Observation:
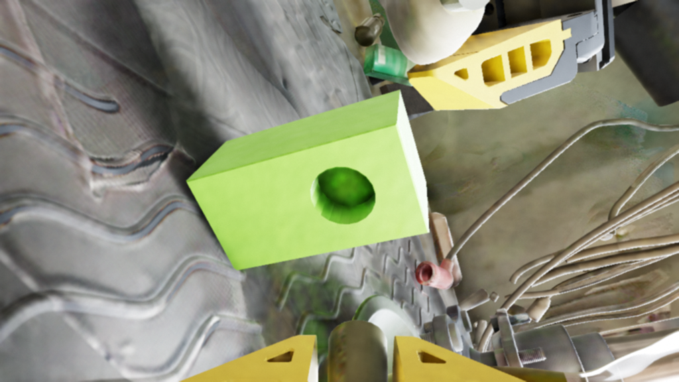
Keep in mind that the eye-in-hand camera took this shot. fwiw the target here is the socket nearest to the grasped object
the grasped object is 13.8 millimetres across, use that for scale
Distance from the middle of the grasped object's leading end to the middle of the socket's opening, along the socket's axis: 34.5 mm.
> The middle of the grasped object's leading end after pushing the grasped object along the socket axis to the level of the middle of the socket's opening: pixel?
x=369, y=253
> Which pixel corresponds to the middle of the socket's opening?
x=342, y=196
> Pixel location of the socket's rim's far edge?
x=337, y=223
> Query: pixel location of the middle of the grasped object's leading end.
x=357, y=341
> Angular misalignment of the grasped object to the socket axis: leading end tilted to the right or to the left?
Left
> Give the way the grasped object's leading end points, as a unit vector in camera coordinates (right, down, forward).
[0.03, -0.44, 0.89]
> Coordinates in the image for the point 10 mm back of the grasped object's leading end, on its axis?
x=357, y=376
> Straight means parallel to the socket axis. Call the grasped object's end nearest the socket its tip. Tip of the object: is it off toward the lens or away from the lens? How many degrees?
Away from the lens, 3.2°
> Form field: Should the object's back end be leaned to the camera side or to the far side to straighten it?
The back end should be leaned 3.2° to the far side.
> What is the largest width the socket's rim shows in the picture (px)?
65 px
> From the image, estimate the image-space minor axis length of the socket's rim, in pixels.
56 px
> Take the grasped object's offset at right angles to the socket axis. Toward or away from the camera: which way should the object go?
Toward the camera
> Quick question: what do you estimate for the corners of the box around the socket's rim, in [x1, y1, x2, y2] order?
[310, 167, 375, 224]
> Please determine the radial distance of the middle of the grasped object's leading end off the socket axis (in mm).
21 mm
